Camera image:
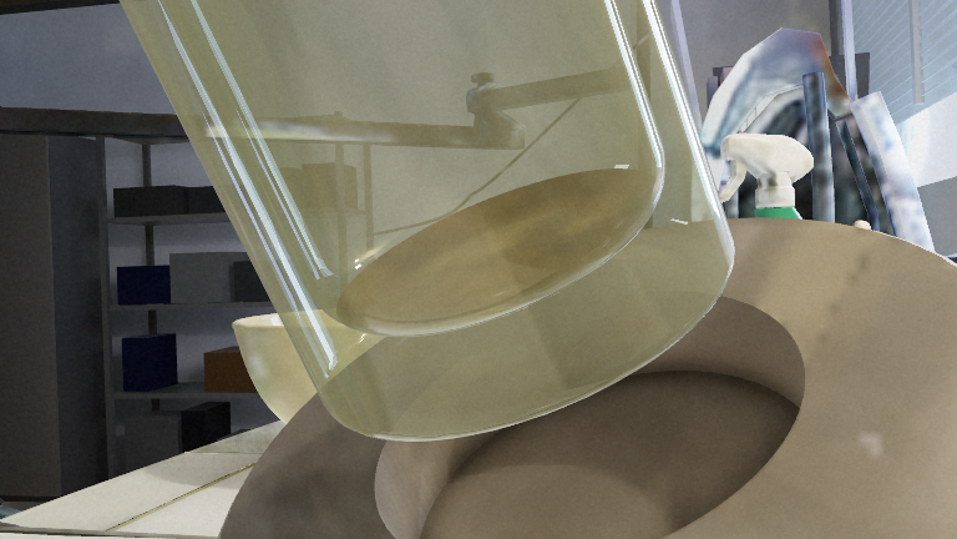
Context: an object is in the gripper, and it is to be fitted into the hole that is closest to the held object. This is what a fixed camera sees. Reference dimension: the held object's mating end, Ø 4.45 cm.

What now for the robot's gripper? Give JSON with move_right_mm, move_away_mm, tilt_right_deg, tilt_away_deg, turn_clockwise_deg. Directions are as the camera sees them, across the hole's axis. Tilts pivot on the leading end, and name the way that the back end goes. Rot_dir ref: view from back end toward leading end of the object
{"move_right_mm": 1.6, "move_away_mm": -4.1, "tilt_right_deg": 0, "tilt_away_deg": -4, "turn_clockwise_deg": 0}

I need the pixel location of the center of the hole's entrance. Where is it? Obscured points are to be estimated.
(577, 408)

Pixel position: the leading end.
(526, 322)

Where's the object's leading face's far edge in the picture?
(503, 260)

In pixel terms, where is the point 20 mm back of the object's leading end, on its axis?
(454, 145)

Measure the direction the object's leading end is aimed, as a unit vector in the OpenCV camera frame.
[0.37, 0.88, 0.31]

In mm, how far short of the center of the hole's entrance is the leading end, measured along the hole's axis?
9.4 mm

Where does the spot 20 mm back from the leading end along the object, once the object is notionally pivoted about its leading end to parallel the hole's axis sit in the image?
(456, 147)

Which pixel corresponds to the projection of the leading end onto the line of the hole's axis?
(547, 333)

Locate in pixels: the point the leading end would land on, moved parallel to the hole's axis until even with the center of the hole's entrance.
(556, 394)
